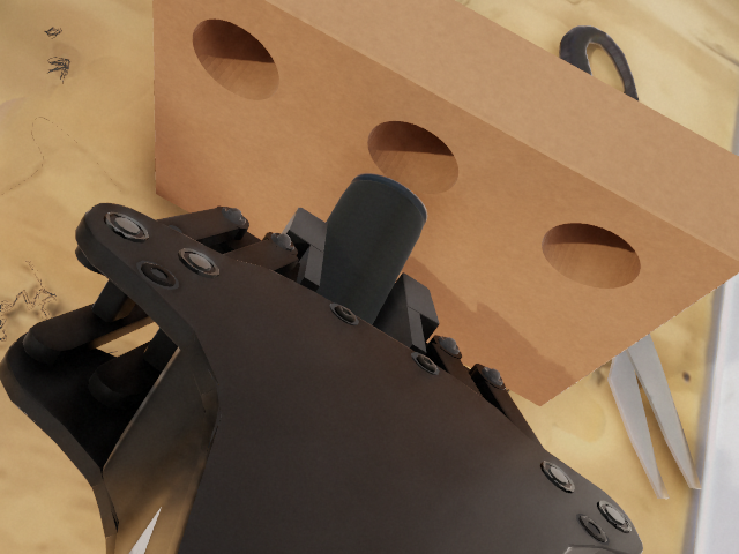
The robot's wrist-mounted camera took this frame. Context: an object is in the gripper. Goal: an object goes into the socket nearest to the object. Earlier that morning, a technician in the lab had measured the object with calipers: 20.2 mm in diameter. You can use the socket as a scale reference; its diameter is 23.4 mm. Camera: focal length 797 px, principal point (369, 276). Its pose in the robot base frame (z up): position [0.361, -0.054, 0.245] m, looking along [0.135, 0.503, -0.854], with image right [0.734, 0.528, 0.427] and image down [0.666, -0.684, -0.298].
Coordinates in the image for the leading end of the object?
(389, 200)
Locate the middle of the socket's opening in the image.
(412, 158)
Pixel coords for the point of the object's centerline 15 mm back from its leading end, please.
(360, 252)
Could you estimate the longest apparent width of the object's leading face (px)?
84
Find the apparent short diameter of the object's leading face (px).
38
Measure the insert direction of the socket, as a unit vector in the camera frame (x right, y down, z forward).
[0.43, -0.77, 0.48]
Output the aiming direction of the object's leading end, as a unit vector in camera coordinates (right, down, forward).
[0.45, -0.82, 0.36]
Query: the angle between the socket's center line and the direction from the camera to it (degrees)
52
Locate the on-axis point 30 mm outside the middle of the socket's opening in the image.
(356, 254)
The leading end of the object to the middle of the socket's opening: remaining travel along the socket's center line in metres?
0.0117 m
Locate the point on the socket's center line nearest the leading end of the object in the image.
(391, 194)
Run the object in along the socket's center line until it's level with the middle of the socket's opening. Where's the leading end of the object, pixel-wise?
(410, 164)
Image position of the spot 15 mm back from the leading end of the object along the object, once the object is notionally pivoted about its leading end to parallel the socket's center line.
(361, 248)
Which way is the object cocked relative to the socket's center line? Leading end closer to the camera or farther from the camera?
Closer
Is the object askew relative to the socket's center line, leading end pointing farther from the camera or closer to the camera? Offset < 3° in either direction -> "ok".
Closer
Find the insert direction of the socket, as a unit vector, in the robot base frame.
[-0.13, 0.99, 0.00]
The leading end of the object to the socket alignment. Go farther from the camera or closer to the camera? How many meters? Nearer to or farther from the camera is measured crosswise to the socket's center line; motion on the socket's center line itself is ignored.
0.0023 m closer
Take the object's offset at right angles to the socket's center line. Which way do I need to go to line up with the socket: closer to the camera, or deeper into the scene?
Closer to the camera.
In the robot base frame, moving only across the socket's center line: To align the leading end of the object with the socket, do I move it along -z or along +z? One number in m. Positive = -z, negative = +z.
-0.0022
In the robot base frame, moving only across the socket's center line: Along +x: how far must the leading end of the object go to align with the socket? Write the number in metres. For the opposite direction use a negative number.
-0.0007
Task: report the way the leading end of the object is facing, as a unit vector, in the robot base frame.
[-0.17, 0.98, 0.13]
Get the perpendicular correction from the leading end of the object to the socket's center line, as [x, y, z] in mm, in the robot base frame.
[-0.7, -0.1, 2.2]
